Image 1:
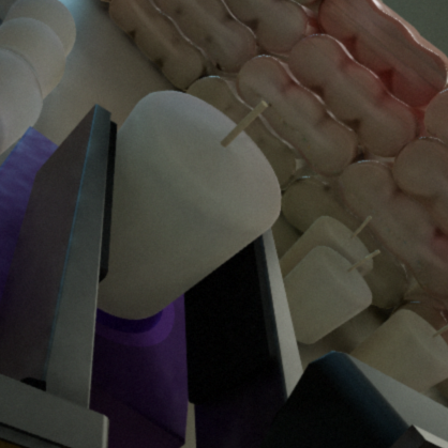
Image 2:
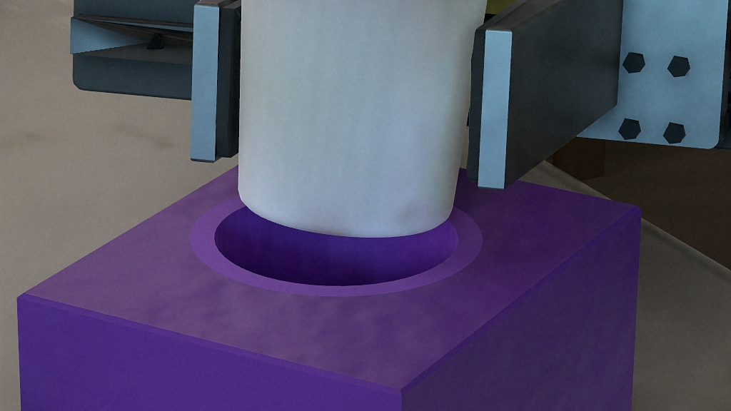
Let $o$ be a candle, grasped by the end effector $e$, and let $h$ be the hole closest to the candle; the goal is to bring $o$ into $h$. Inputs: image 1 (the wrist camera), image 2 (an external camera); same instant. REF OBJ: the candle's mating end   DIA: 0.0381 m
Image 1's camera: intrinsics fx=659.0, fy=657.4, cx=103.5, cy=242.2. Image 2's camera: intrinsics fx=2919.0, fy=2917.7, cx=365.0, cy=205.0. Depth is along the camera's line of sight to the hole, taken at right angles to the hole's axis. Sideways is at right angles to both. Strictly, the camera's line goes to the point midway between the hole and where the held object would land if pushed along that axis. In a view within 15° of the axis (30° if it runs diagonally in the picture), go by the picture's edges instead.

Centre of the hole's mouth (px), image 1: [102, 270]
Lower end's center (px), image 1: [109, 263]
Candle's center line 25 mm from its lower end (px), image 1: [168, 202]
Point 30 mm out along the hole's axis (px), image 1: [175, 190]
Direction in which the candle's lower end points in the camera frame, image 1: [-0.53, 0.58, 0.62]
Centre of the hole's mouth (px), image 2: [336, 236]
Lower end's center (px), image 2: [344, 209]
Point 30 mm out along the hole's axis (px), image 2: [337, 59]
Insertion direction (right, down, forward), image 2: [-0.01, 0.92, 0.38]
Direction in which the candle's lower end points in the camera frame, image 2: [-0.09, 0.96, 0.27]
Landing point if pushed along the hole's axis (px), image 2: [344, 233]
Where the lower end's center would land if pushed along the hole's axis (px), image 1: [100, 274]

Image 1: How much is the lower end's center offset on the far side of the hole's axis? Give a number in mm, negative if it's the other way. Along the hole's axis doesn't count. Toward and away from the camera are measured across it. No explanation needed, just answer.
-1.9

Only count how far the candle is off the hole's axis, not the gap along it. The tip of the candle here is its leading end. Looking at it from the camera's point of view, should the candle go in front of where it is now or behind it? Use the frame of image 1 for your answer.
behind

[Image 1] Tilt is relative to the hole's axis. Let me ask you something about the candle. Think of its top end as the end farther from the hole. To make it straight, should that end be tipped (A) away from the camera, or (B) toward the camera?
A

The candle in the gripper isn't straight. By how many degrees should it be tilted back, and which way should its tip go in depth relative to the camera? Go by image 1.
8°, tip toward the camera

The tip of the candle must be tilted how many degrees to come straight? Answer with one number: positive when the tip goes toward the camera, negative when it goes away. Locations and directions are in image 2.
-6°

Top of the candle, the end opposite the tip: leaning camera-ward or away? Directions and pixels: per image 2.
Away

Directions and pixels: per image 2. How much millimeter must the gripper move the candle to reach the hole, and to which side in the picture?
1.2 mm to the left

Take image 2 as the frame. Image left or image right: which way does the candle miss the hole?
Image right

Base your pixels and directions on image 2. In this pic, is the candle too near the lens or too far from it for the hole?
Too far

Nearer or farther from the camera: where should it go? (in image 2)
nearer
